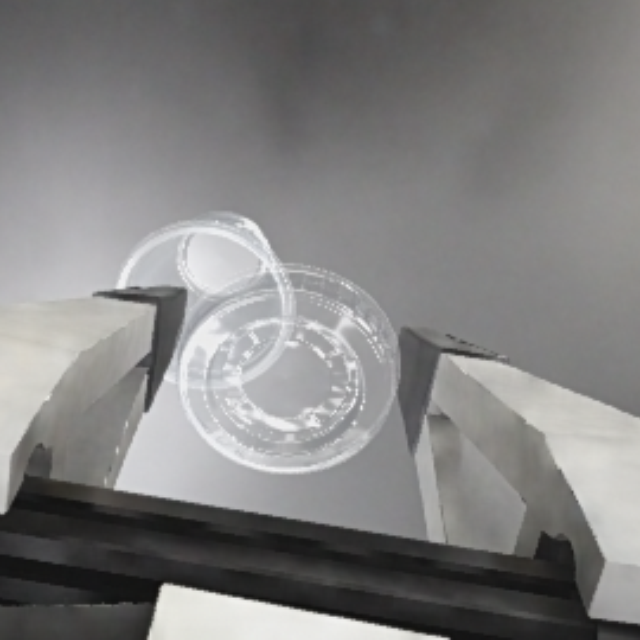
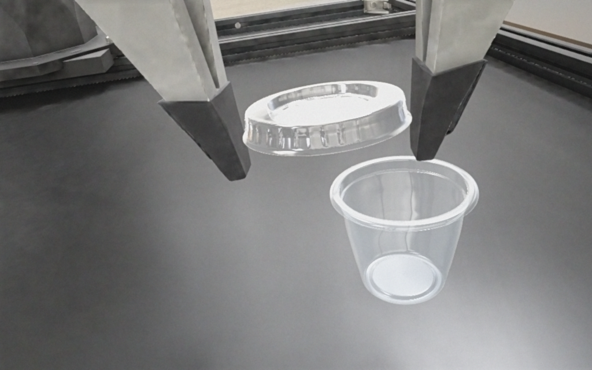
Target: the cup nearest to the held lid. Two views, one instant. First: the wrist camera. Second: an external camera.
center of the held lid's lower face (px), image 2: [325, 125]

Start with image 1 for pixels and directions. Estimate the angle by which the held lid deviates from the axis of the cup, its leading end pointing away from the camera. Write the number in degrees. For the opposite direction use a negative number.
-4

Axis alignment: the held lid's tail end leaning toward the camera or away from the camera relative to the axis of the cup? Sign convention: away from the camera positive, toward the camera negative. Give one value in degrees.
4

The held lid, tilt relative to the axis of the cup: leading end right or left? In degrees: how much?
left, 2°
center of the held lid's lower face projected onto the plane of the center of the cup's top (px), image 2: [332, 193]
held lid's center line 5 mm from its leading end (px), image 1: [285, 380]
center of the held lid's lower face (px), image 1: [286, 366]
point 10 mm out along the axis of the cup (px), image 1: [196, 328]
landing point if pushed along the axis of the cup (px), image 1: [291, 320]
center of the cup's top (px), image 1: [203, 309]
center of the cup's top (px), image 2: [401, 185]
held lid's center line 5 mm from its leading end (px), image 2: [323, 107]

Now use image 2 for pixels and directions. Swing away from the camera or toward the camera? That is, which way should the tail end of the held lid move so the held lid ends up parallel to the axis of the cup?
toward
